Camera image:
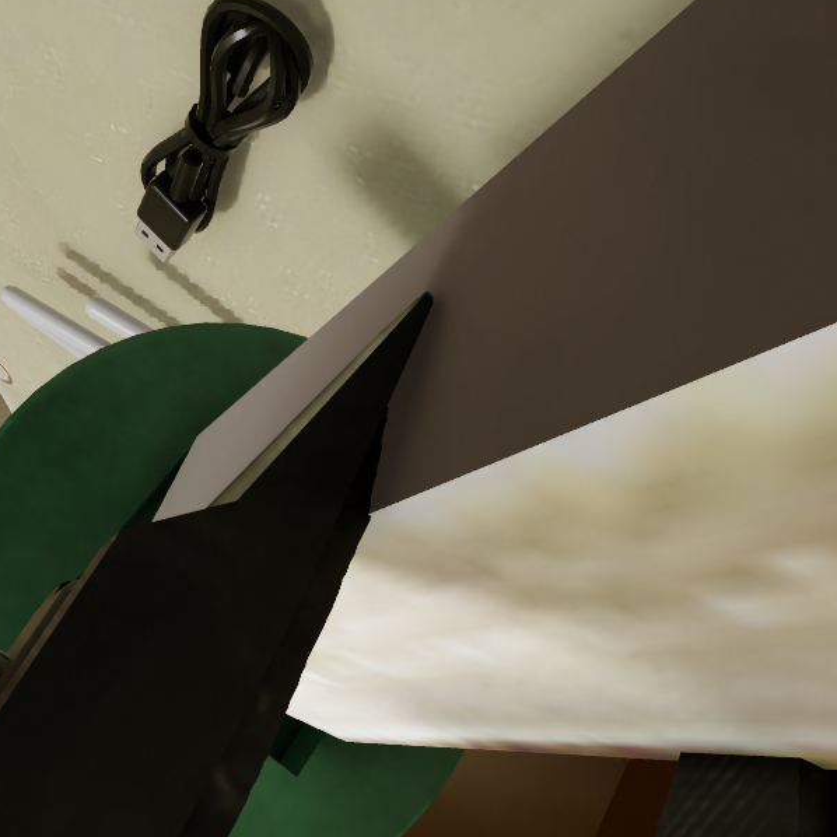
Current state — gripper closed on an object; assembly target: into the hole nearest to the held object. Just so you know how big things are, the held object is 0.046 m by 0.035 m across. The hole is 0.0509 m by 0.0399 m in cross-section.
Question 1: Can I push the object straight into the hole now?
Not yet. Roll the object 12° clockwise, as seen from its back end. Then guide it straight in.

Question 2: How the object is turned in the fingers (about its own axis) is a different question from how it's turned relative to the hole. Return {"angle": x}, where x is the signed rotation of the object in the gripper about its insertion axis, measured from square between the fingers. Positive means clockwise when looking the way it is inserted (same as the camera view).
{"angle": -6}

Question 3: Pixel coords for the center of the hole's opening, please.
(254, 594)

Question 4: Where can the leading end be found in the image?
(271, 588)

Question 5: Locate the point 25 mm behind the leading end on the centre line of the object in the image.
(328, 569)

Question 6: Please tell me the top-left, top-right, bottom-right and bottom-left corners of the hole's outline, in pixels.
(214, 420), (414, 594), (297, 777), (63, 594)

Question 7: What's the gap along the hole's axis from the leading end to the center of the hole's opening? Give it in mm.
9.2 mm

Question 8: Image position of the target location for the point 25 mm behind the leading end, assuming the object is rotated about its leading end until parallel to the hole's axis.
(328, 570)

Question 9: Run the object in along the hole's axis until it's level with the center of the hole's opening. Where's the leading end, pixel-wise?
(253, 593)
